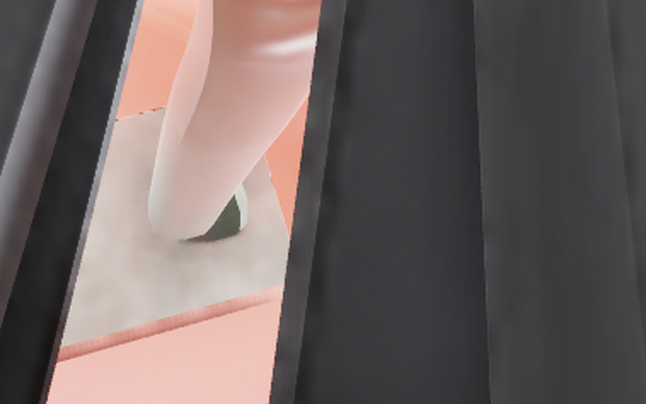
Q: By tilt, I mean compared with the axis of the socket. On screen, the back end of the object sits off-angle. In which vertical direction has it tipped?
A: Up

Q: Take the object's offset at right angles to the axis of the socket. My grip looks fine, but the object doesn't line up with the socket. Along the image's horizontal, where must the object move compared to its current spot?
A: To the right of it.

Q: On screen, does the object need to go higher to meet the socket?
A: Yes
